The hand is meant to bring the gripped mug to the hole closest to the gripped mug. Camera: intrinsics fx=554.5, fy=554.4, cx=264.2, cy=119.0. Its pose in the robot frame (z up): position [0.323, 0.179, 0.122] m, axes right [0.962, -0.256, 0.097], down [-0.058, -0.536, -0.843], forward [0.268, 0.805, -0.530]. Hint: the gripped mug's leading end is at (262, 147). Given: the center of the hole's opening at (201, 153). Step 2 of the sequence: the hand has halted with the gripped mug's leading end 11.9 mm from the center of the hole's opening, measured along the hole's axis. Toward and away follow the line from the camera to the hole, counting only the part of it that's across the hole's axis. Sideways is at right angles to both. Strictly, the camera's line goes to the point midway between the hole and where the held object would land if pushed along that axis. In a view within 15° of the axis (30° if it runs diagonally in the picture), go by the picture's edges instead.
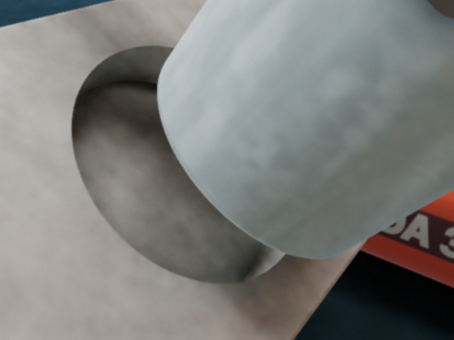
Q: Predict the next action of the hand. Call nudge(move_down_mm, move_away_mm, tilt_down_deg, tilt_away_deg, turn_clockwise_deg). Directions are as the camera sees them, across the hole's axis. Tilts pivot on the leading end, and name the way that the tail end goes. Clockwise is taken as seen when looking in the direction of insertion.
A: nudge(-8.8, -5.6, 3, -10, 0)
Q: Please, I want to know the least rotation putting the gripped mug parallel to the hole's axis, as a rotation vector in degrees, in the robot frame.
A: [8, -3, -6]
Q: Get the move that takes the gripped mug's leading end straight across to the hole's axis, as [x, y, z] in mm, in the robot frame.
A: [-8.9, 1.1, 5.3]
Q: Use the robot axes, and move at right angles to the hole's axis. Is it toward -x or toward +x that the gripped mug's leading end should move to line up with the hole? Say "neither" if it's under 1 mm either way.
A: -x
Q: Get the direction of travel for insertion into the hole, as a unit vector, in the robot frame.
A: [-0.44, 0.38, -0.81]
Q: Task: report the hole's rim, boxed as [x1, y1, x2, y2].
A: [72, 45, 301, 283]
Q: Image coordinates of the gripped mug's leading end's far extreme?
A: (302, 112)
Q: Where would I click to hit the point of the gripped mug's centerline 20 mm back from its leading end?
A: (317, 96)
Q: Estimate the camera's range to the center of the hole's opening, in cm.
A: 14.1 cm
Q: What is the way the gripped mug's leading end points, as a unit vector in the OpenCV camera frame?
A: [-0.63, 0.61, 0.48]
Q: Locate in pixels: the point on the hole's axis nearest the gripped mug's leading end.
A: (227, 129)
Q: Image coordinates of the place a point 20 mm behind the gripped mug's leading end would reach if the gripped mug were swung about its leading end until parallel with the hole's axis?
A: (315, 105)
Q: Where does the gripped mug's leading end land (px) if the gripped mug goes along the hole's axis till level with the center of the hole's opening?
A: (235, 169)
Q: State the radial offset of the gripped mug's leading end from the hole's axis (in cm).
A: 1.0 cm
